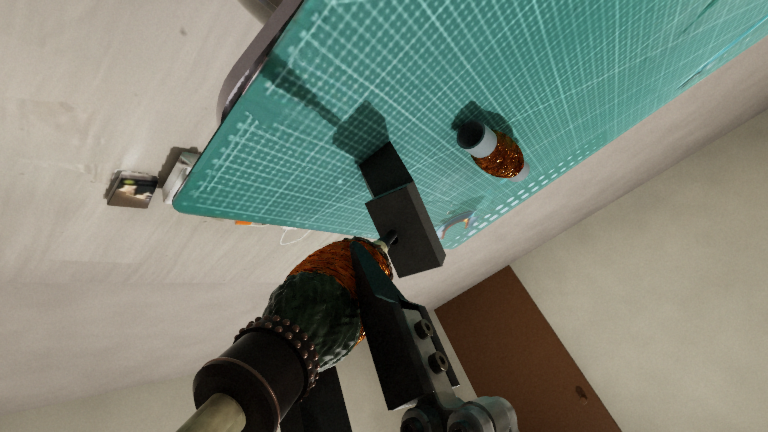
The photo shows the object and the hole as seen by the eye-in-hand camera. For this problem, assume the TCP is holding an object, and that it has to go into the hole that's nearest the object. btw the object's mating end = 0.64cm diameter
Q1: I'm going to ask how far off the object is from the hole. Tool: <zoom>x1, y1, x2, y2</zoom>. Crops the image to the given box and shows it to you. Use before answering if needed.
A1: <zoom>360, 170, 460, 270</zoom>
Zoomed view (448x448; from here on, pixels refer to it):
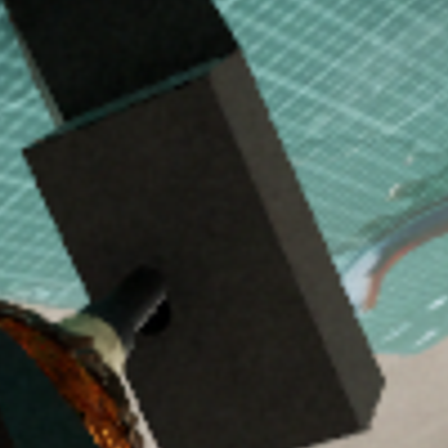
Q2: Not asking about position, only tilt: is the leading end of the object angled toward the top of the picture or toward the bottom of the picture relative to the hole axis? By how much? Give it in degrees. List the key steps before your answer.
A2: Leading end at (147, 284)
30 mm back along its center line: (88, 348)
If it were straight, that would be at (80, 359)
The difference has a component of 11.8 px toward the top of the picture
At about 7.04 px/mm, that's 11.8 / 7.04 = 1.7 mm
Its back end leans asin(1.7 / 30) = 3° that way, so its leading end points toward the bottom of the picture
So: 3 deg down
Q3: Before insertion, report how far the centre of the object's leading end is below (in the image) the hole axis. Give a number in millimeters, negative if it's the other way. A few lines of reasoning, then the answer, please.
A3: Leading end at (147, 284), hole at (147, 311)
Gap along the axis ≈ 1.7 mm
Pushed straight in, it lands at (151, 280)
Its miss has a component of 31.2 px toward the top of the picture
Scale that way ≈ 6.12 px/mm
Offset = 31.2 / 6.12 = 5.1 mm
So: -5.1
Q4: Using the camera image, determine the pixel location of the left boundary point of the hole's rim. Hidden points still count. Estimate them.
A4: (123, 308)
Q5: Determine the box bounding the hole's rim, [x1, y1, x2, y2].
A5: [124, 288, 171, 334]
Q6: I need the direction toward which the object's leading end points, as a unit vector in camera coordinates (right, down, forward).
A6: [0.29, -0.23, 0.93]
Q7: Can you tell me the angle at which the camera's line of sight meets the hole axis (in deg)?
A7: 27
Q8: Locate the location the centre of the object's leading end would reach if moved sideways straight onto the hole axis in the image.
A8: (144, 315)
